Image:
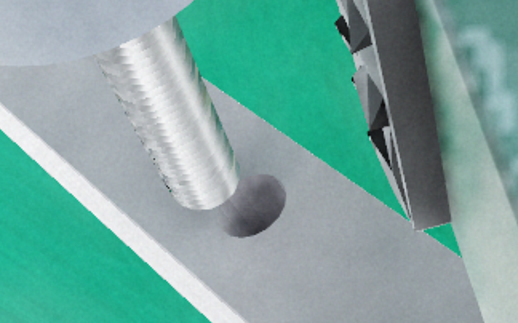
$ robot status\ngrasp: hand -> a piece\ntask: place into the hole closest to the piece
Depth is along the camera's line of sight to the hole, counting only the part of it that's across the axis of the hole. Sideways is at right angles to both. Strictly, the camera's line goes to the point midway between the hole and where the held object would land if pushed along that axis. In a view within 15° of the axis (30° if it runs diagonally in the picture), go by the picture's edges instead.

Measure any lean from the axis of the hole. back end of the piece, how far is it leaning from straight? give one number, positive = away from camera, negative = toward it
-22°

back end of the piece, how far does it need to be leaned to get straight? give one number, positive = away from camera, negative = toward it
+22°

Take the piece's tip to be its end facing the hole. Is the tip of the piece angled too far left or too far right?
Too far left

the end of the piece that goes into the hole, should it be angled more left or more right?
right

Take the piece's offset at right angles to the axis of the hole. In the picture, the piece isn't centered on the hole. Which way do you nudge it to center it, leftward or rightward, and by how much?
Rightward, 2.2 mm

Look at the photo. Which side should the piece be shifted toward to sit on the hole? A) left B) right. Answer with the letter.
B

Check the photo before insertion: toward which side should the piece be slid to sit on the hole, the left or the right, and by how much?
The right, 2.2 mm

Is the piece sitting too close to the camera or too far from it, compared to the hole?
Too close

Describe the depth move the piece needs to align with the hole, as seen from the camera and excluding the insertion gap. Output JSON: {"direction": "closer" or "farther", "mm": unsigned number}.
{"direction": "farther", "mm": 3.2}

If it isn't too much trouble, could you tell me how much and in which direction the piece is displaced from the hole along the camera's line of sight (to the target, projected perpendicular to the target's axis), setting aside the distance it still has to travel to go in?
3.2 mm toward the camera
